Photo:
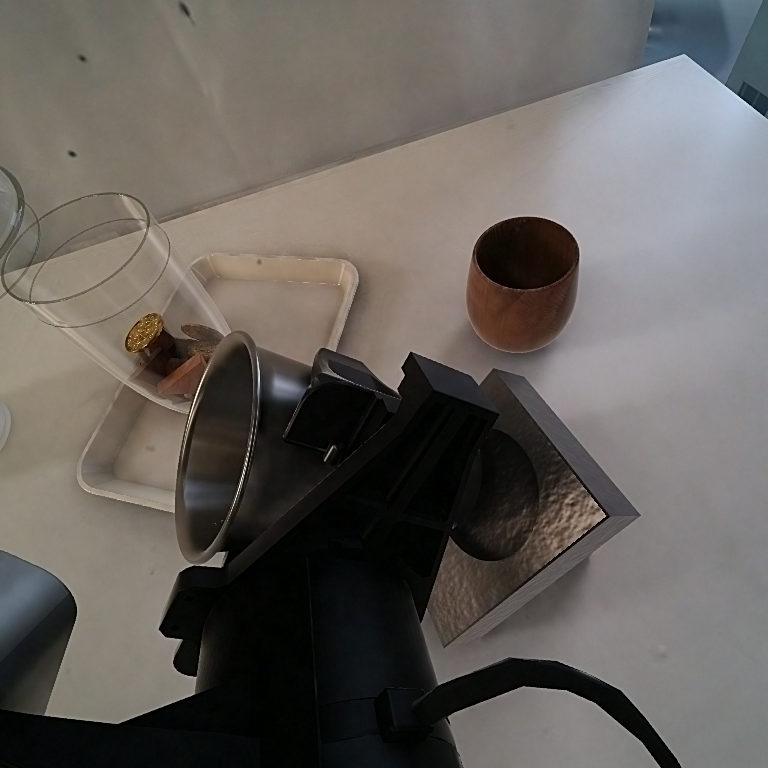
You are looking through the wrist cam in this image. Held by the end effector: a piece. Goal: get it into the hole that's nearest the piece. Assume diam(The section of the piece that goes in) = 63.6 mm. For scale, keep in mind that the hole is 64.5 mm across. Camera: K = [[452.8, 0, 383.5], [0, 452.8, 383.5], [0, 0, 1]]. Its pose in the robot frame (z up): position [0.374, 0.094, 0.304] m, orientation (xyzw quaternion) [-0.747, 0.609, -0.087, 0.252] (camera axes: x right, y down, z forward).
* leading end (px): [440, 472]
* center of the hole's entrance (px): [482, 492]
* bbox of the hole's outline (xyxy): [437, 427, 538, 561]
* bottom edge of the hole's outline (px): [482, 560]
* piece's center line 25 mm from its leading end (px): [404, 467]
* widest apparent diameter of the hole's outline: 133 px
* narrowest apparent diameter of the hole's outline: 101 px
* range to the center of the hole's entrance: 23.8 cm
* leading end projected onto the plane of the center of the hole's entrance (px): [444, 472]

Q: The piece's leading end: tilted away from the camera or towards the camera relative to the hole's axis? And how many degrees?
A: 1° towards

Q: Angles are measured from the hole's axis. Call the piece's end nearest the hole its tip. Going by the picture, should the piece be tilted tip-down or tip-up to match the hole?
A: tip-up

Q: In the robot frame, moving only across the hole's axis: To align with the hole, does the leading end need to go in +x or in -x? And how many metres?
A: 0.011 m -x

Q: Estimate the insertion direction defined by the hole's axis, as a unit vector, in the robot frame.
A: [0.31, -0.61, -0.72]

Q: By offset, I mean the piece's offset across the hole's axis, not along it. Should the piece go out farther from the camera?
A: No

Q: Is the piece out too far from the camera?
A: Yes

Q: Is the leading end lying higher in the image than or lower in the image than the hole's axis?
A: higher

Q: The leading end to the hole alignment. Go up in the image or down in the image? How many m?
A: 0.009 m down

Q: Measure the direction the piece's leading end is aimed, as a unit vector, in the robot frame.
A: [0.26, -0.63, -0.73]
